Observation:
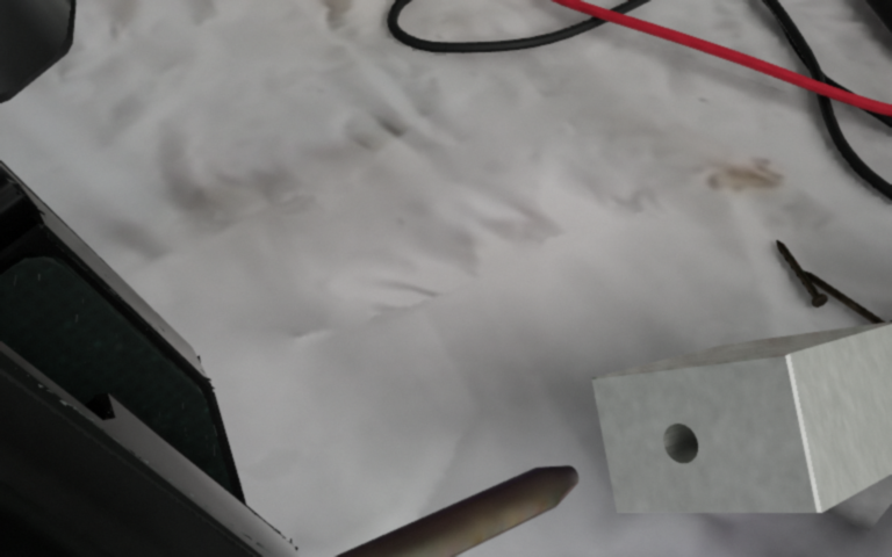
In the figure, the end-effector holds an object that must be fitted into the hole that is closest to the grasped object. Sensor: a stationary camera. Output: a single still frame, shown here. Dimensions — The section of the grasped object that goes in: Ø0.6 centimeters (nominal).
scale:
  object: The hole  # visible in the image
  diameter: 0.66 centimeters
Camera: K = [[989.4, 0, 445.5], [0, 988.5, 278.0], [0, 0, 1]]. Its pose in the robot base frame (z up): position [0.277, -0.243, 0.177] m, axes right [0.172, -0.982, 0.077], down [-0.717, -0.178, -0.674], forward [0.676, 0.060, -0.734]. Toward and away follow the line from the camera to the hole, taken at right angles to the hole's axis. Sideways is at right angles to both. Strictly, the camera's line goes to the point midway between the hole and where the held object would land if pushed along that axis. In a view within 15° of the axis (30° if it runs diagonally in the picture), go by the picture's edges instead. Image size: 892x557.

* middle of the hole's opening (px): (680, 443)
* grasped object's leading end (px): (570, 475)
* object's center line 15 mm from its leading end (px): (494, 510)
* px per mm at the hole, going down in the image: 6.2
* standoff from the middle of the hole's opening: 32.7 mm
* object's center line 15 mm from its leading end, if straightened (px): (498, 501)
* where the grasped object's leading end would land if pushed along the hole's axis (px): (695, 431)
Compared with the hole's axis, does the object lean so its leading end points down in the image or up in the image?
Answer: up
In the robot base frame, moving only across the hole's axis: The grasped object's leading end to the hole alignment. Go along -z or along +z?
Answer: -z
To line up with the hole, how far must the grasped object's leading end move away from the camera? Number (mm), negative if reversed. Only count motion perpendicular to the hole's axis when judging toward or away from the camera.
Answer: 3.7
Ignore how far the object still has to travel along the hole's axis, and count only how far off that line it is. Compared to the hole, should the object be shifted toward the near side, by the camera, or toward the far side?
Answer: Toward the far side, 3.7 mm.
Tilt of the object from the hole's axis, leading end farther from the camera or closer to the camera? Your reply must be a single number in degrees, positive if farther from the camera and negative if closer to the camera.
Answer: -5
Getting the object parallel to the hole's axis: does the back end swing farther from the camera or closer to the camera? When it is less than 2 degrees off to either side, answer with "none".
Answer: closer
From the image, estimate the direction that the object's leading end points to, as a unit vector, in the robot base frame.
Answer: [0.69, -0.66, -0.30]
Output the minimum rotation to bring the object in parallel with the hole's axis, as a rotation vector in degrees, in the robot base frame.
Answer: [4, 5, -1]
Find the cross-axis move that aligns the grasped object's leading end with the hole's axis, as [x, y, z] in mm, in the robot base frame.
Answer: [-0.5, 1.6, -3.4]
